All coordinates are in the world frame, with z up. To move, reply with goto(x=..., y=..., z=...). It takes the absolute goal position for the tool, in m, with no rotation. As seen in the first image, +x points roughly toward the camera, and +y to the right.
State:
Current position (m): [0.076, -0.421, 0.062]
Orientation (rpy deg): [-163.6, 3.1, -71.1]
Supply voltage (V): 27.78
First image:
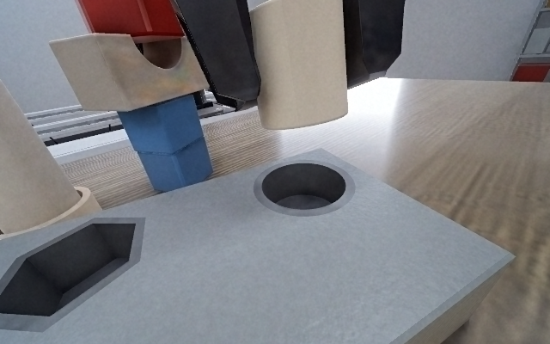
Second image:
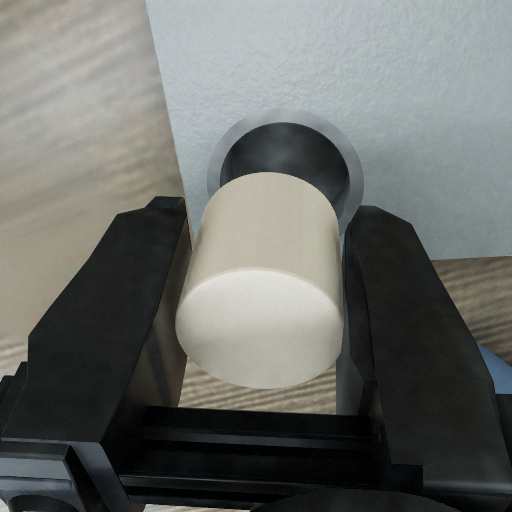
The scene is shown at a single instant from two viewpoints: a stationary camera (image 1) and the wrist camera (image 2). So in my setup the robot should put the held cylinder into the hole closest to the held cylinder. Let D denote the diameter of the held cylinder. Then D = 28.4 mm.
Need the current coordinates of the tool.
[0.076, -0.421, 0.062]
